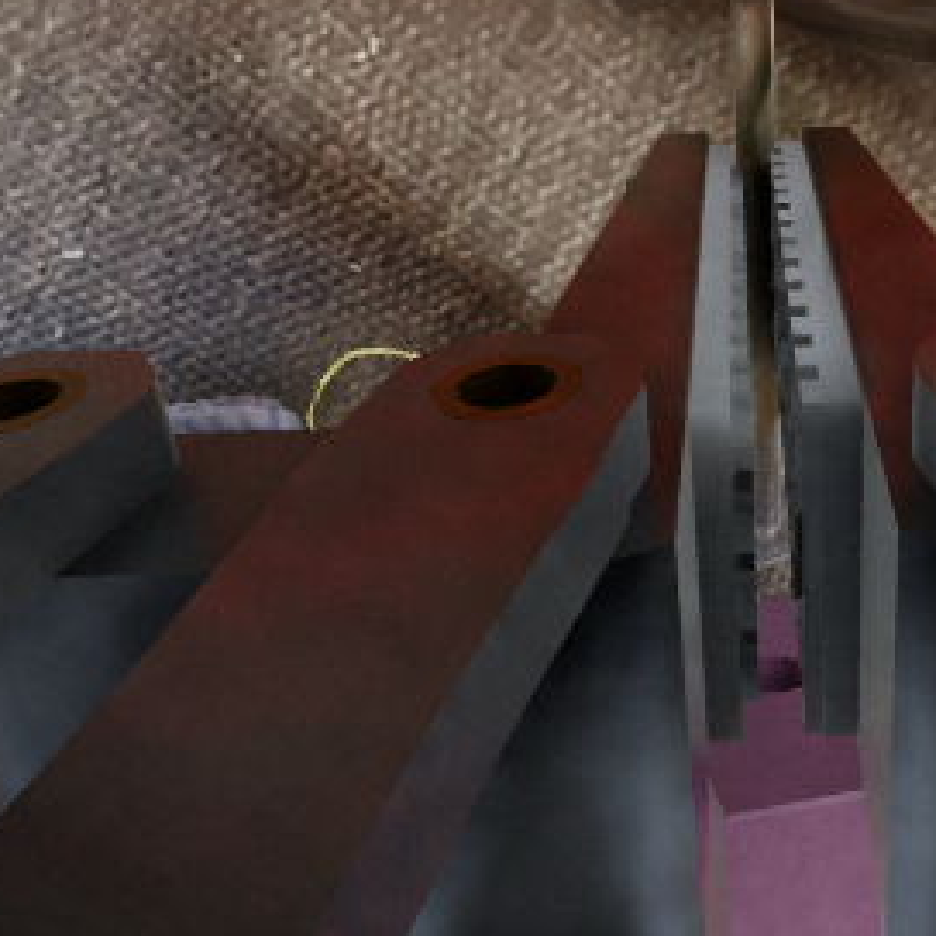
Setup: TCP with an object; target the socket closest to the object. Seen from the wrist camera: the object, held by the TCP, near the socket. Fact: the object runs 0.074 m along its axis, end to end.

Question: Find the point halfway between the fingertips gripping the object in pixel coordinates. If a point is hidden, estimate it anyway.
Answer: (758,257)
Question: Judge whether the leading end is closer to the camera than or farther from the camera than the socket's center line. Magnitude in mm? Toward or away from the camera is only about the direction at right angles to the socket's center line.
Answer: closer, 8 mm
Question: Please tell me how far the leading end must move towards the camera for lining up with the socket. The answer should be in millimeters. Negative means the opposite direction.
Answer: -8
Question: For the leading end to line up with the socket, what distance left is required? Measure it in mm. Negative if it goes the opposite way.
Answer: -1
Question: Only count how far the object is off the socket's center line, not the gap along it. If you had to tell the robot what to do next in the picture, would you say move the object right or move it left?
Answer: I'd say move it right.
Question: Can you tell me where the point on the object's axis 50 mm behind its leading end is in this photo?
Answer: (756,136)
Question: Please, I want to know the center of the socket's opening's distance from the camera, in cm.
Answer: 14.3 cm
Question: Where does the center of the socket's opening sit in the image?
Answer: (774,674)
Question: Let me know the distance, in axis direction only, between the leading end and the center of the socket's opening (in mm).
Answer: 20 mm
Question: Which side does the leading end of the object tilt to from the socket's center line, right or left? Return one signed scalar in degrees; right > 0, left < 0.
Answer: 0
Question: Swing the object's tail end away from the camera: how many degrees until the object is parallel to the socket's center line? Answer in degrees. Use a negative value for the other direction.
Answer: +18
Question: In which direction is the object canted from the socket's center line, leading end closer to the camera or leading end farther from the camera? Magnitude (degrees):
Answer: farther, 18°
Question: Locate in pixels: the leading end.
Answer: (766,551)
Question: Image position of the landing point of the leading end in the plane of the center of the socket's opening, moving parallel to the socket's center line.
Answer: (770,711)
